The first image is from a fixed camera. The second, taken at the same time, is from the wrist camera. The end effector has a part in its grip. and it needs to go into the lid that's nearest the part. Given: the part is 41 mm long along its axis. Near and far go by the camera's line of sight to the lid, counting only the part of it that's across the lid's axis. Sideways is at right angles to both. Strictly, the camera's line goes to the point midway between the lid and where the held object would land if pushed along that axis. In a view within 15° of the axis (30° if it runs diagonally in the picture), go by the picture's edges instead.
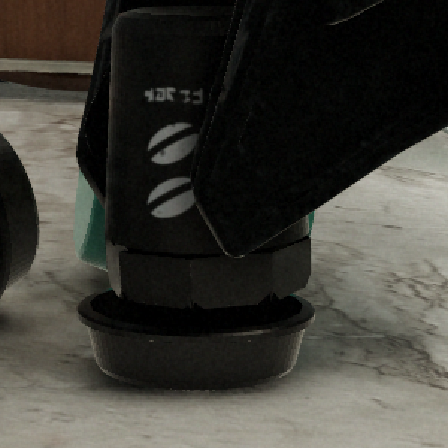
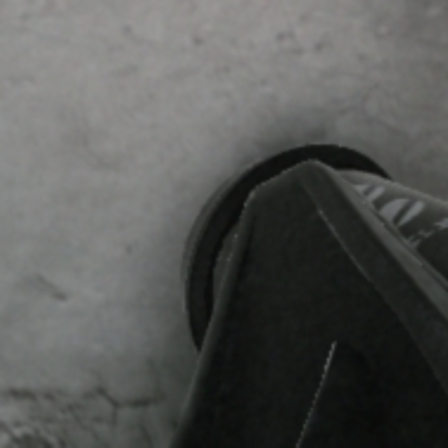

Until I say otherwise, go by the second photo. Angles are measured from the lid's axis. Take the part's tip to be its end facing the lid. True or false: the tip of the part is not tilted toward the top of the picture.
True
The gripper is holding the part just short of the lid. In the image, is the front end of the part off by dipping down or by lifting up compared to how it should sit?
down
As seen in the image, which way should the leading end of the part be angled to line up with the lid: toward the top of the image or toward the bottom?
top
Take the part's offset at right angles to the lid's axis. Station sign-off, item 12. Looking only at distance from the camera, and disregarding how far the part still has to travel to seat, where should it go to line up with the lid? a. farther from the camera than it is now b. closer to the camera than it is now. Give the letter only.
a
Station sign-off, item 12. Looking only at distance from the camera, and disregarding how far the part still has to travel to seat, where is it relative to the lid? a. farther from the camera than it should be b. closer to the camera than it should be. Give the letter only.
b
